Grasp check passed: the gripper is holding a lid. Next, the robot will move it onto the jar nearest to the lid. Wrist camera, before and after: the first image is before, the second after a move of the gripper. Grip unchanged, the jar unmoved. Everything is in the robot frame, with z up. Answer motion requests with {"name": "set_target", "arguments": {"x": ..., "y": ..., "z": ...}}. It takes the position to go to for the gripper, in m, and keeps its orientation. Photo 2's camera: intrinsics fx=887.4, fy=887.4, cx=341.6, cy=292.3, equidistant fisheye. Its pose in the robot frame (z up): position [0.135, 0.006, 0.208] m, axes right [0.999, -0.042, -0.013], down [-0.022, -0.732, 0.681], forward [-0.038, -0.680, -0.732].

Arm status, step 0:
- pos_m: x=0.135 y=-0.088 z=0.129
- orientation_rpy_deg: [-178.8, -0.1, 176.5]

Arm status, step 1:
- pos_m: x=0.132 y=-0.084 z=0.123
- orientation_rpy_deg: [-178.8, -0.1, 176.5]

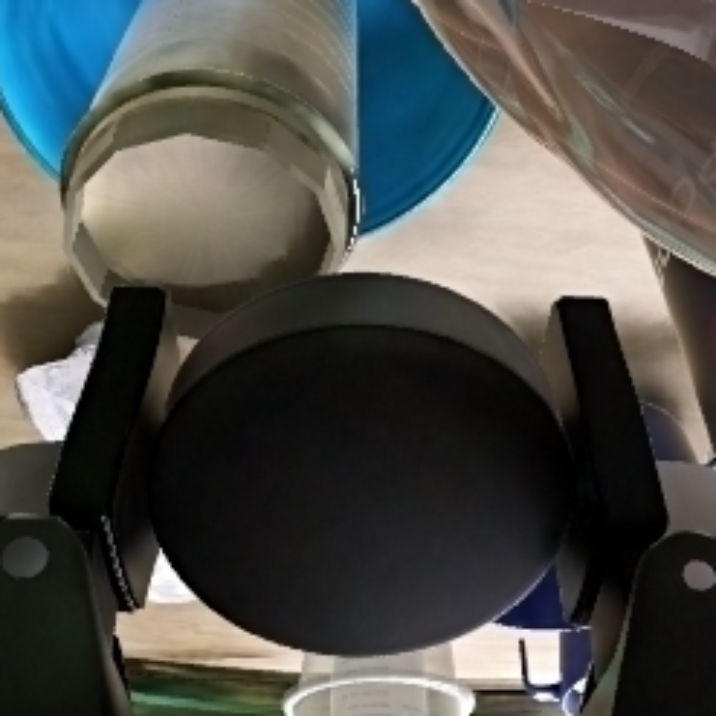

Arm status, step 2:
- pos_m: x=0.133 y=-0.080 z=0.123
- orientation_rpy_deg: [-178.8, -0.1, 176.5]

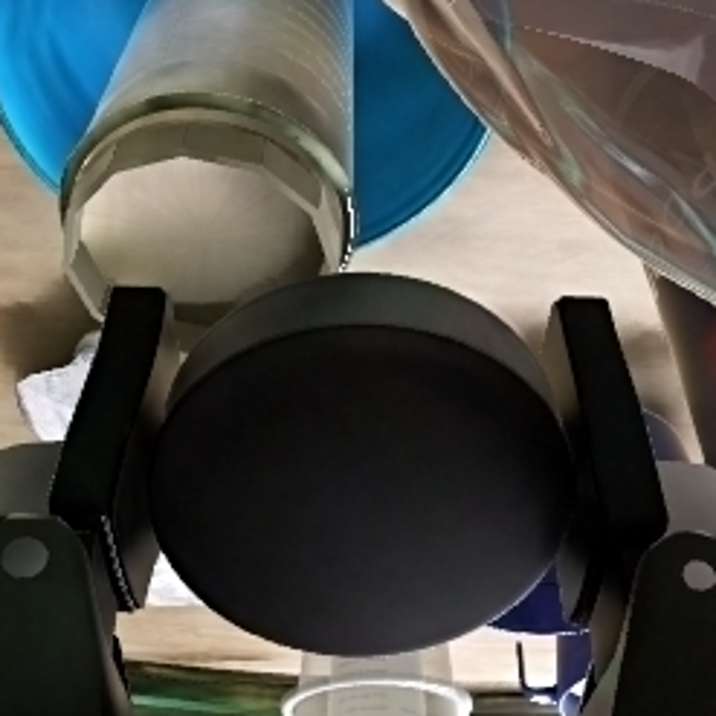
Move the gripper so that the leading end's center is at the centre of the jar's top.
{"name": "set_target", "arguments": {"x": 0.108, "y": -0.079, "z": 0.087}}
